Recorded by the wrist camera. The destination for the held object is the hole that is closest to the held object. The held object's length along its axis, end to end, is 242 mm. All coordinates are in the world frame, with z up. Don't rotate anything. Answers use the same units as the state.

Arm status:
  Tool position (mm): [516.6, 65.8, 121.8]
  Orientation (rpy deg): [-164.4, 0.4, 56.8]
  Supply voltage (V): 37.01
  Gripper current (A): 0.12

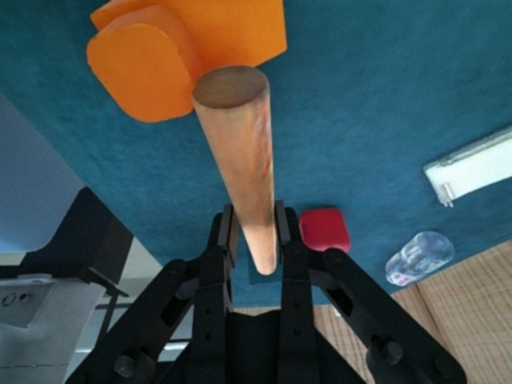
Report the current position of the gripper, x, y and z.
[516.6, 65.8, 121.8]

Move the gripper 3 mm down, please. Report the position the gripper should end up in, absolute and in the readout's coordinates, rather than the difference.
[516.6, 65.8, 118.8]
